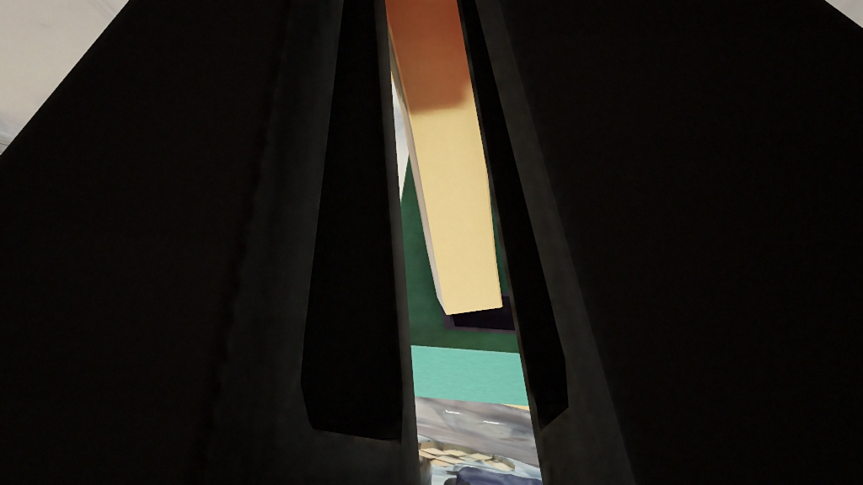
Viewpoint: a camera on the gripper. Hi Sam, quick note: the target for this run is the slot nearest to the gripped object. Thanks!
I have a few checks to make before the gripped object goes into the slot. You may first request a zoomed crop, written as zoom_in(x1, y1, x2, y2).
zoom_in(360, 160, 560, 360)
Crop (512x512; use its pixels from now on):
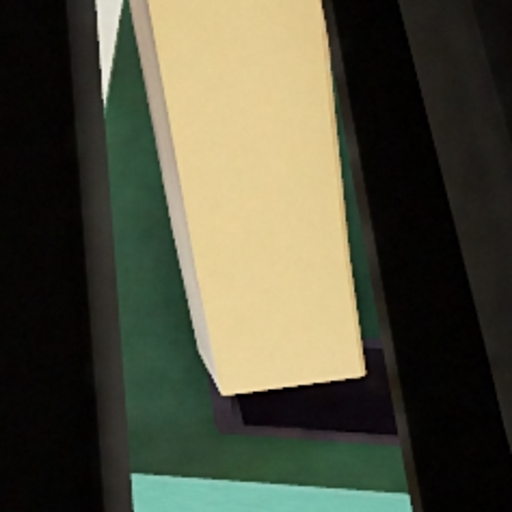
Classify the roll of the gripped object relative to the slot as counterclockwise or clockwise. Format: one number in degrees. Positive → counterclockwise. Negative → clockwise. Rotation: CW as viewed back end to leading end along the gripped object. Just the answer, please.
+12
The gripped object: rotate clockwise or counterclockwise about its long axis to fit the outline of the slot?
clockwise
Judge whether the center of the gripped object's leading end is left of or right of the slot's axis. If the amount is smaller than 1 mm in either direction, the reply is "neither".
left
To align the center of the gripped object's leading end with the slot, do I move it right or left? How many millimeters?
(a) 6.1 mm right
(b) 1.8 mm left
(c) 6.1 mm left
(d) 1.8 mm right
d
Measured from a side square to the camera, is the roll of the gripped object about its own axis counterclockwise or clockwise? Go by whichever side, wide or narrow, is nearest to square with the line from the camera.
clockwise
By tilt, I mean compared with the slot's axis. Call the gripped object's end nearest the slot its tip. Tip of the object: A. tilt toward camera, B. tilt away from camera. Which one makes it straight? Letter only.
B
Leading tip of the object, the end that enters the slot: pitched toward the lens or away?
Toward the lens
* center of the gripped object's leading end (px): (281,364)
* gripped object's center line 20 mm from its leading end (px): (250,197)
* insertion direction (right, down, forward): [0.13, 0.48, 0.87]
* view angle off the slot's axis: 24°
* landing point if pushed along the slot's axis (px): (286,390)
